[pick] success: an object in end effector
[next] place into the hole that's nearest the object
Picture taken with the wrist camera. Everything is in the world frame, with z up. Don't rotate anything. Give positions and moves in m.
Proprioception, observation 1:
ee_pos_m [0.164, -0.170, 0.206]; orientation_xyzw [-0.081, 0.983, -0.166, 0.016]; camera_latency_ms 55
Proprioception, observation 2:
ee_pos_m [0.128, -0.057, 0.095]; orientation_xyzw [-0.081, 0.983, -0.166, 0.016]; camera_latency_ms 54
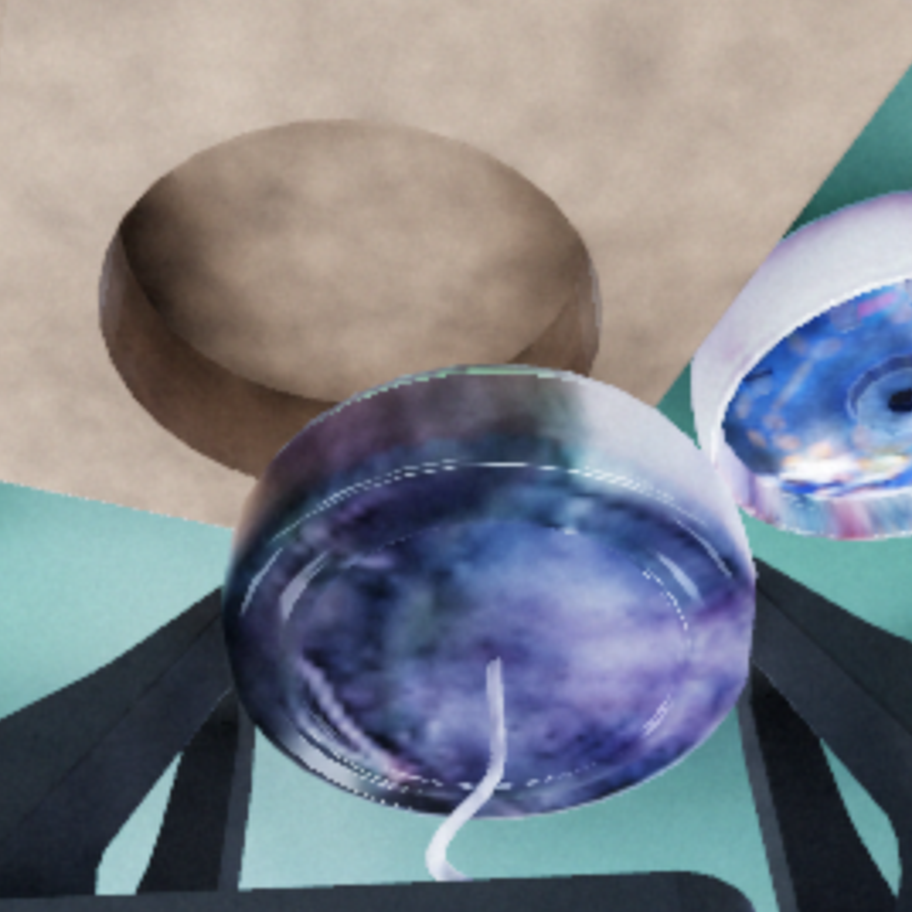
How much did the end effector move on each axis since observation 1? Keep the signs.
[-0.036, 0.113, -0.111]

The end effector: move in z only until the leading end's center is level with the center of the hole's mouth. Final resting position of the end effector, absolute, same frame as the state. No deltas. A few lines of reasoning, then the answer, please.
Now at [0.128, -0.057, 0.095]
Move by [0.000, 0.000, -0.032]
x: 0.128 + 0.000 = 0.128
y: -0.057 + 0.000 = -0.057
z: 0.095 - 0.032 = 0.063
Answer: [0.128, -0.057, 0.063]

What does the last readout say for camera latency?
54 ms
